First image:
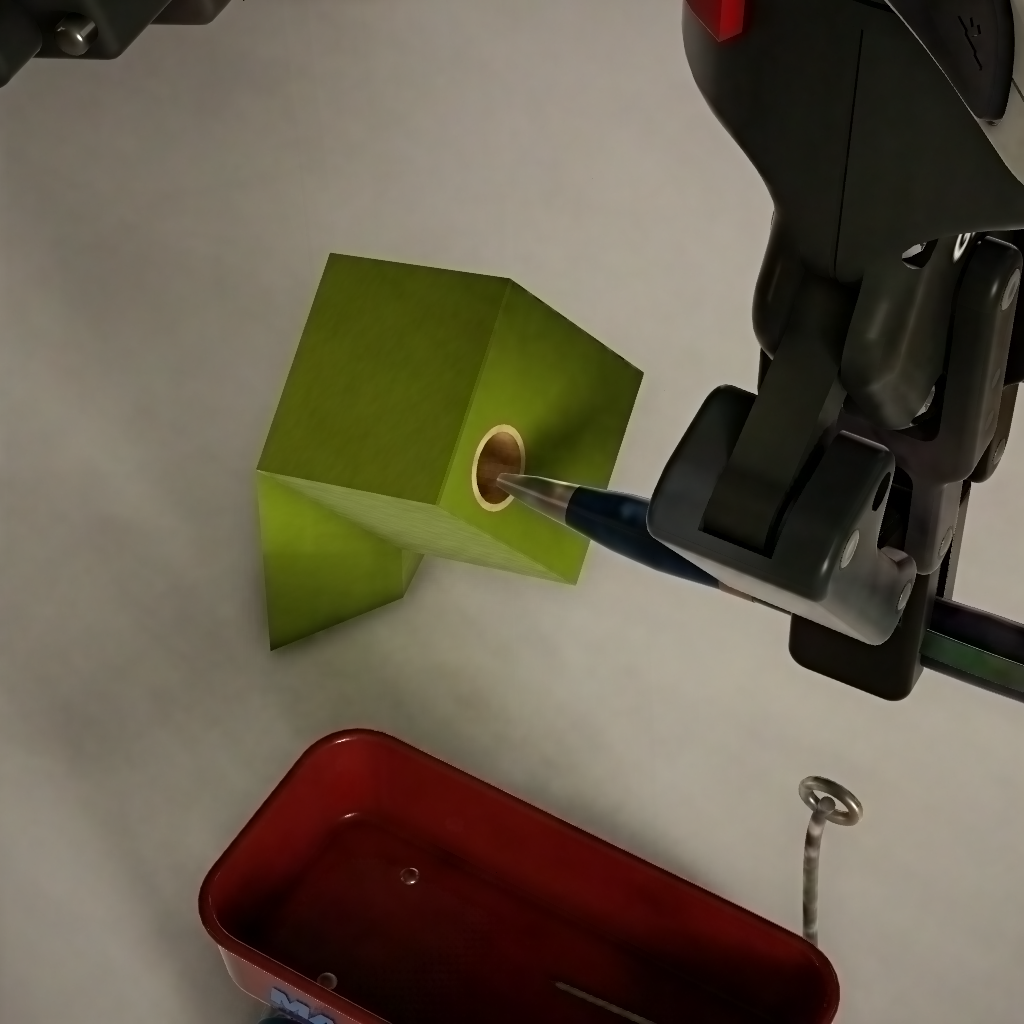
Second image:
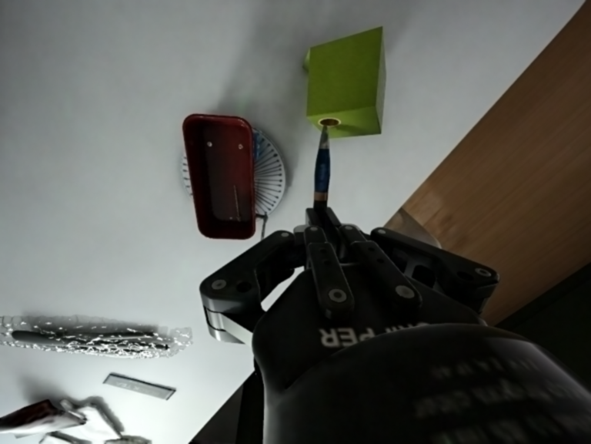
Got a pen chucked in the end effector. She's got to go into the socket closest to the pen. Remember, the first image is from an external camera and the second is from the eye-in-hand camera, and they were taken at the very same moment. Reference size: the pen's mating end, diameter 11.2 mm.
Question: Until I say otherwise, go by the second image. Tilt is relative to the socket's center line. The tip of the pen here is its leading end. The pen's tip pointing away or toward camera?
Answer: toward
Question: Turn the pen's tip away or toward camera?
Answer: away
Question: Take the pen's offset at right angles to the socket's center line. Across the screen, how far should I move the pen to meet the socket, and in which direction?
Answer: 3 mm to the right
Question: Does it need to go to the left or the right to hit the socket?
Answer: right
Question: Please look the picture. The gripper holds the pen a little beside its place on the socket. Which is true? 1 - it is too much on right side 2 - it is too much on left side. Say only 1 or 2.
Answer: 2
